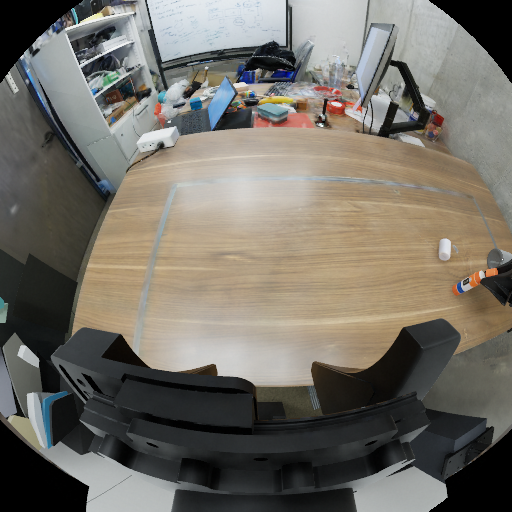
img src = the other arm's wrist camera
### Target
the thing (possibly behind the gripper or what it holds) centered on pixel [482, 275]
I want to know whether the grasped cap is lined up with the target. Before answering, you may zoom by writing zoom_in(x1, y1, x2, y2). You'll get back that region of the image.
zoom_in(412, 220, 512, 320)
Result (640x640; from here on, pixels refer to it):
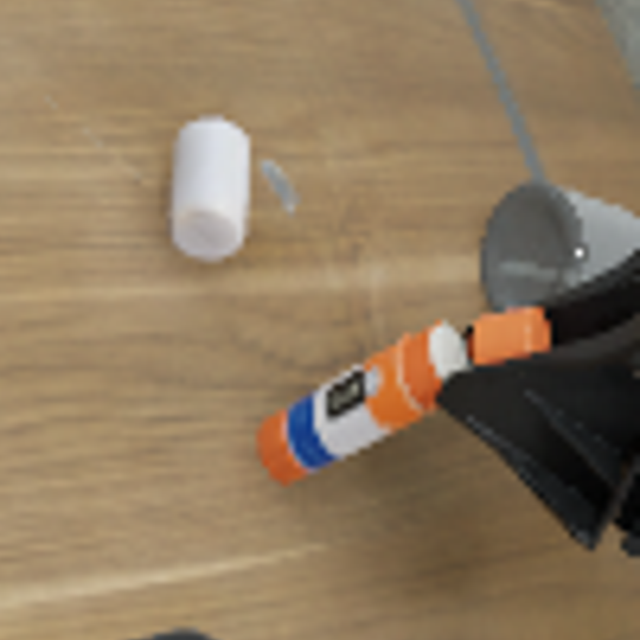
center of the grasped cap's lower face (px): (484, 358)
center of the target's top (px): (452, 354)
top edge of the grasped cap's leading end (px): (479, 317)
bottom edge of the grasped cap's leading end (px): (488, 400)
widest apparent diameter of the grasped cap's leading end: 84 px
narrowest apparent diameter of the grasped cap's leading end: 23 px
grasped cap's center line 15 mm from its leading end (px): (520, 352)
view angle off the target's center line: 59 degrees
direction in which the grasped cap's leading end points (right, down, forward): [-0.14, 0.18, 0.97]
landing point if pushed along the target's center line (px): (460, 372)

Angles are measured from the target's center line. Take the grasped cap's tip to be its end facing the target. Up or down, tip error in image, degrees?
Up 17°

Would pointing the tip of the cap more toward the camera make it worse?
Yes

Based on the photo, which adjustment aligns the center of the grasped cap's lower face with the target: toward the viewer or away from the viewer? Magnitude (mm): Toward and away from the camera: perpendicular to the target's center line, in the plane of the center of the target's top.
Can't tell exactly from this view: probably between 12.0 mm toward and 8.0 mm away. A closer look or another angle would help.
